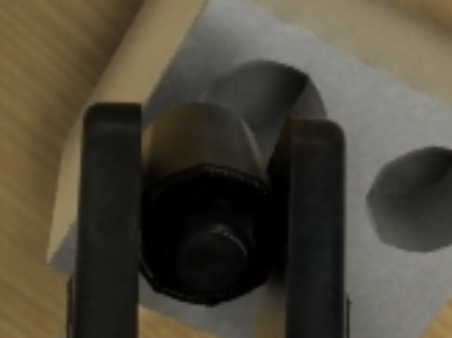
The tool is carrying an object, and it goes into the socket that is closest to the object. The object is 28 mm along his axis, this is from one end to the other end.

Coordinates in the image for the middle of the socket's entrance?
(260, 120)
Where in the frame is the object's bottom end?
(197, 157)
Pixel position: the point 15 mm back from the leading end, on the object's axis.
(203, 208)
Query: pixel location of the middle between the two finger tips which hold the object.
(211, 140)
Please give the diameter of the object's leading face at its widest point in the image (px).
122
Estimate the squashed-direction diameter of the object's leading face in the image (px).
110
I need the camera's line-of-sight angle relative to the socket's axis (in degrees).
29
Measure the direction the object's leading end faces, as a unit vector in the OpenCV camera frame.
[-0.07, -0.39, 0.92]
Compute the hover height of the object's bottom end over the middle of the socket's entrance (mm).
12.1
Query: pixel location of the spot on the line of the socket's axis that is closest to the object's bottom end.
(268, 162)
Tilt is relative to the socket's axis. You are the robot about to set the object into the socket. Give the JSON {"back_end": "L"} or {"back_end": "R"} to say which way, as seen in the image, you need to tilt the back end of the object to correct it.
{"back_end": "L"}
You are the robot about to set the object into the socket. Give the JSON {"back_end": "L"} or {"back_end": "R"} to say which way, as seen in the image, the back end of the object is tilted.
{"back_end": "R"}
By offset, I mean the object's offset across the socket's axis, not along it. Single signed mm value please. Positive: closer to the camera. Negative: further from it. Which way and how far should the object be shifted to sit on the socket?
-2.2
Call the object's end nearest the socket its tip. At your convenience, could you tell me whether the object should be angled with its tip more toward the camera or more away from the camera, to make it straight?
Toward
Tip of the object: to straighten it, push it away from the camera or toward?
Toward
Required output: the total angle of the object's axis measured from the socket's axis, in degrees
6
